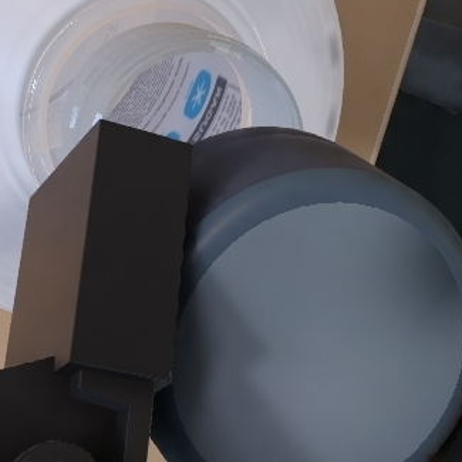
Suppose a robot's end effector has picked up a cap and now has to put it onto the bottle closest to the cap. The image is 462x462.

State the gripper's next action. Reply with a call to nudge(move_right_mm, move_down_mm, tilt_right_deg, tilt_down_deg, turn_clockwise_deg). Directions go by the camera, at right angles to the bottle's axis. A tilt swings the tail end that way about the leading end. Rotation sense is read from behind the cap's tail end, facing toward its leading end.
nudge(2.3, -7.0, 1, 1, 0)

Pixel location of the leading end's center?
(254, 288)

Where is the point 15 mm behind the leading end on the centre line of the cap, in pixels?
(311, 343)

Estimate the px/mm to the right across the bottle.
8.9

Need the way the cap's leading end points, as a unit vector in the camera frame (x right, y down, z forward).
[-0.30, -0.21, 0.93]

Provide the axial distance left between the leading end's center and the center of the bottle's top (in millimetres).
24.9 mm

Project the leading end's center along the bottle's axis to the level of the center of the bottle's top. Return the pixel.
(180, 217)
